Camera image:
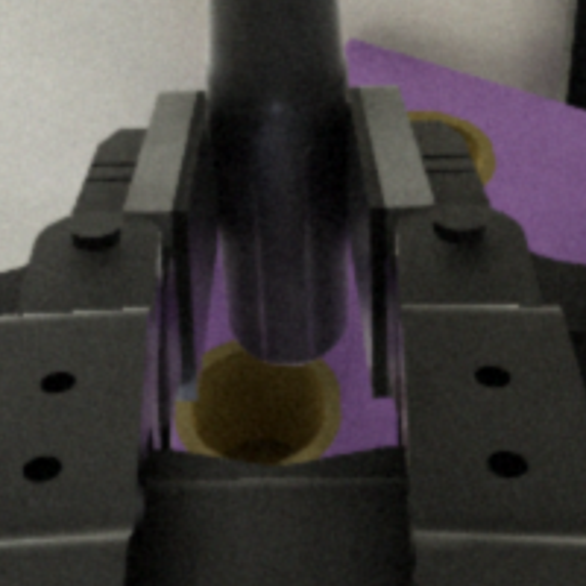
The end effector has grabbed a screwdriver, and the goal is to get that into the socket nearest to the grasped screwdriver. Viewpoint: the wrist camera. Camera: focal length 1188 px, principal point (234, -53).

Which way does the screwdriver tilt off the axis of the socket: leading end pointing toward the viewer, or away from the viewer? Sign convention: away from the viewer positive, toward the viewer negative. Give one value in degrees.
0
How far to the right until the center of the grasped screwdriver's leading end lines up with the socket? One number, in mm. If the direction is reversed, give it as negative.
-5.2
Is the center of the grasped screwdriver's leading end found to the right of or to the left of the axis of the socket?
Right
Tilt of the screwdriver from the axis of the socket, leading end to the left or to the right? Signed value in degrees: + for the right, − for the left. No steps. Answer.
0
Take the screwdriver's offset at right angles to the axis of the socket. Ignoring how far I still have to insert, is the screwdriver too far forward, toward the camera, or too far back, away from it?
It's too far back.
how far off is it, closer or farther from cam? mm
farther, 2.5 mm
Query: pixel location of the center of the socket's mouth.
(257, 403)
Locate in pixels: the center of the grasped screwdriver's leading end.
(288, 326)
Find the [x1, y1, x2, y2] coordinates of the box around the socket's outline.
[190, 347, 324, 465]
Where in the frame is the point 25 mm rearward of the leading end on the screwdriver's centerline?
(282, 201)
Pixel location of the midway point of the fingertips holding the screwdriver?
(280, 179)
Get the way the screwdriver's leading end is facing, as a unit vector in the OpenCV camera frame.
[0.06, 0.85, 0.53]
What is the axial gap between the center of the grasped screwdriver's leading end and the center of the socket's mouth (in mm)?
13.8 mm
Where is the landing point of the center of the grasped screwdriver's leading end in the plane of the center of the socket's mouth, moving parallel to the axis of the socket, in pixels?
(291, 387)
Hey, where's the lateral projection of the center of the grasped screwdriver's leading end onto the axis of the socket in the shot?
(253, 342)
